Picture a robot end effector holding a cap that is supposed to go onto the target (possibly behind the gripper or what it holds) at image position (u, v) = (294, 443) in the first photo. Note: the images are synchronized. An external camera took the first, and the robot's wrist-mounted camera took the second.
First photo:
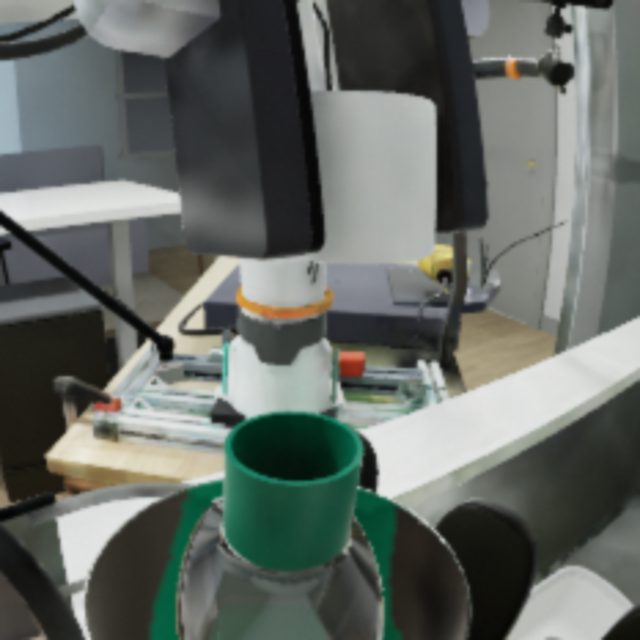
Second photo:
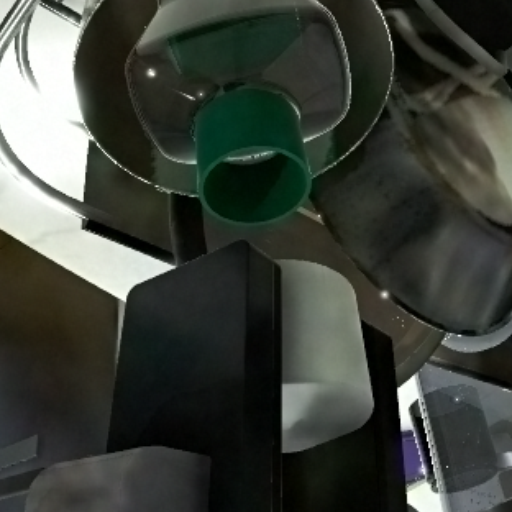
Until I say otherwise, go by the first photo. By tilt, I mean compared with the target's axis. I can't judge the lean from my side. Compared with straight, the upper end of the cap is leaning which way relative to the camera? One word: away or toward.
away
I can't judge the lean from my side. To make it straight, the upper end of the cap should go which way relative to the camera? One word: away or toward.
toward
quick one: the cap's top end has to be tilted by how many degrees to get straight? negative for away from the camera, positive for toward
+3°
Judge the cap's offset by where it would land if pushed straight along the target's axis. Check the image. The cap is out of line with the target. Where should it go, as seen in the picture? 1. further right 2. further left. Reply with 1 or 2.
2
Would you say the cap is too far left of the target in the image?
No
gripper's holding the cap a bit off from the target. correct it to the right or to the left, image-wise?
to the left
